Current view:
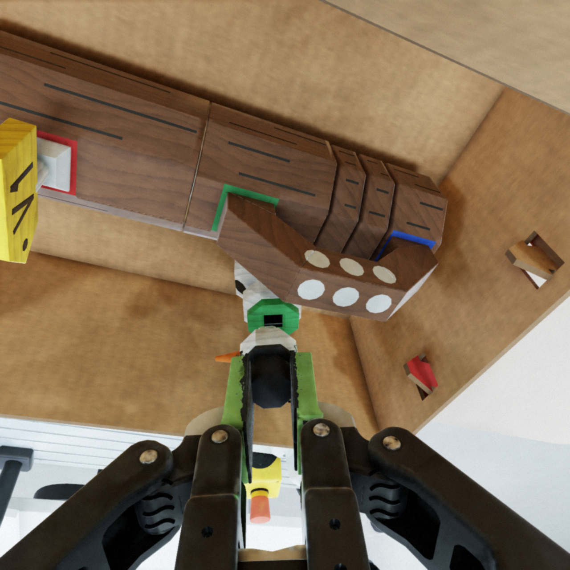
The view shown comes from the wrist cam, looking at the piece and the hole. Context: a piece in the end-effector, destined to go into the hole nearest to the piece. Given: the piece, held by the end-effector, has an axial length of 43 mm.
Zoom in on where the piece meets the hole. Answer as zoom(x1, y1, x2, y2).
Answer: zoom(200, 280, 310, 390)
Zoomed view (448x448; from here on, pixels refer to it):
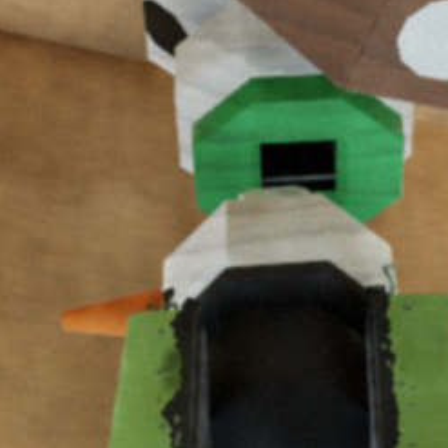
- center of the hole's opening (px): (299, 174)
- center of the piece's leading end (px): (275, 206)
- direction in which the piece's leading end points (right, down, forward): [-0.07, -0.44, 0.90]
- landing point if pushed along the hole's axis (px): (273, 172)
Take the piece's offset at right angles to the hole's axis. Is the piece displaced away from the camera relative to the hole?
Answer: No
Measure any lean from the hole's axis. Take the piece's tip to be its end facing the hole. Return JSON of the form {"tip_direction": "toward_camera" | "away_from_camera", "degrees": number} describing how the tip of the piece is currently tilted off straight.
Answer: {"tip_direction": "away_from_camera", "degrees": 15.8}
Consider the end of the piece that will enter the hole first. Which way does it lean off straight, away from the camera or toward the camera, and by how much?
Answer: Away from the camera, 15.8°
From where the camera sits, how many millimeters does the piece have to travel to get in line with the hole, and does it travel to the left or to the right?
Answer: 3 mm, to the right
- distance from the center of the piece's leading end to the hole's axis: 3 mm
